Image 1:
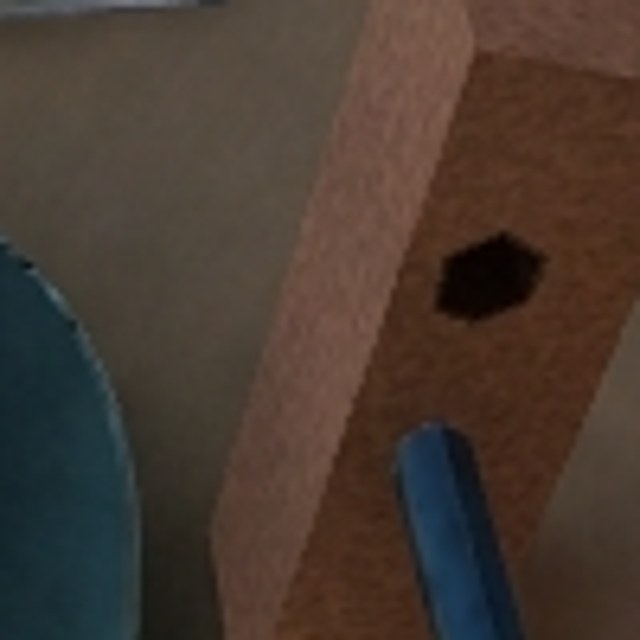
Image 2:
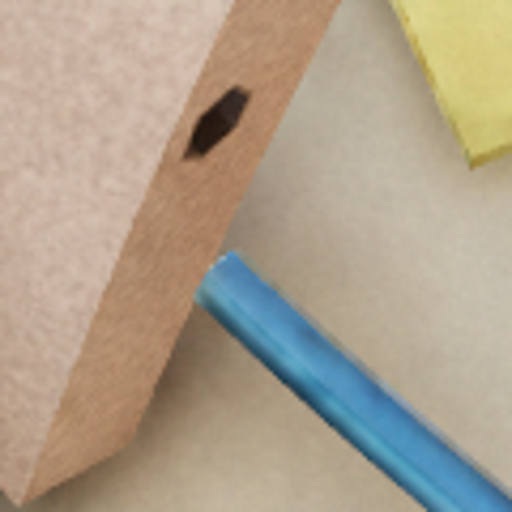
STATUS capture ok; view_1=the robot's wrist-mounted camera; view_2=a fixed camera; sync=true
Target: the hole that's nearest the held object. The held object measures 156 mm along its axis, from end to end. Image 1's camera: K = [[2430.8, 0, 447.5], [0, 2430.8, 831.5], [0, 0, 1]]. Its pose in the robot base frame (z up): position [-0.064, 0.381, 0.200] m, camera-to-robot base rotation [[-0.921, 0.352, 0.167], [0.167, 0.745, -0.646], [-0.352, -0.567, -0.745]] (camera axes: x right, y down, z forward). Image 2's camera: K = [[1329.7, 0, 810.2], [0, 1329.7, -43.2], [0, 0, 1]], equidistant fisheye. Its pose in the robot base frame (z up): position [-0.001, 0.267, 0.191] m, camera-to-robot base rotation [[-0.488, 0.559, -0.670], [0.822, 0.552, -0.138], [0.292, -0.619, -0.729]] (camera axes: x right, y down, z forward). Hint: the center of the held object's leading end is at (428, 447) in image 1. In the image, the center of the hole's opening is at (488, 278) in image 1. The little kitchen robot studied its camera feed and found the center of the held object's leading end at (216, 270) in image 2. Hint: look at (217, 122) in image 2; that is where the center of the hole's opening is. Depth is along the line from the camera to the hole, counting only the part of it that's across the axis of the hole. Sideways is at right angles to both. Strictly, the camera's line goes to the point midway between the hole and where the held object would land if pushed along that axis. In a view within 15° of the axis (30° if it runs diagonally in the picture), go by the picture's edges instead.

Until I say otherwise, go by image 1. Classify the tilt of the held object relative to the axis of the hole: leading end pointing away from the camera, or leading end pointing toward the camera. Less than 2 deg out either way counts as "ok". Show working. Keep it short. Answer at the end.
Leading end at (428, 447)
10 mm back along its center line: (450, 531)
If it were straight, that would be at (446, 521)
The difference has a component of 10.7 px away from the camera
At about 8.55 px/mm, that's 10.7 / 8.55 = 1.3 mm
Its tail end leans asin(1.3 / 10) = 7° that way, so its leading end points toward the camera
So: Toward
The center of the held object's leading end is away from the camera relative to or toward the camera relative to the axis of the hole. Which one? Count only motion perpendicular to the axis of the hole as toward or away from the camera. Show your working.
Image 1: leading end at (428, 447), hole at (488, 278)
Image 2: leading end at (216, 270), hole at (217, 122)
Let g be the gap along the axis, d the offset away from image 1's camera, and s the offset to the right in image 1
s ≈ -9.1 mm
In image 1 it looks 12.4 mm out along the axis: 0.61 g + 0.79 d + 0.03 s = 12.4
In image 2 it looks 9.7 mm out along the axis: 0.91 g + 0.36 d + 0.2 s = 9.7
Solving: g = 9.1 mm, d = 9.0 mm
So: Away
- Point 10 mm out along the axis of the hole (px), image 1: (509, 348)
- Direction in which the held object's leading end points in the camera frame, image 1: [-0.19, -0.82, 0.55]
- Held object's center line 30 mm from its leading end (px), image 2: (427, 462)
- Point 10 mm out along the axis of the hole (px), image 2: (284, 179)
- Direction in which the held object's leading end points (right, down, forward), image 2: [-0.77, -0.63, 0.06]
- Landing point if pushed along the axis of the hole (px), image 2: (157, 217)
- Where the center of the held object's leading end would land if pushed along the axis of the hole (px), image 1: (412, 383)
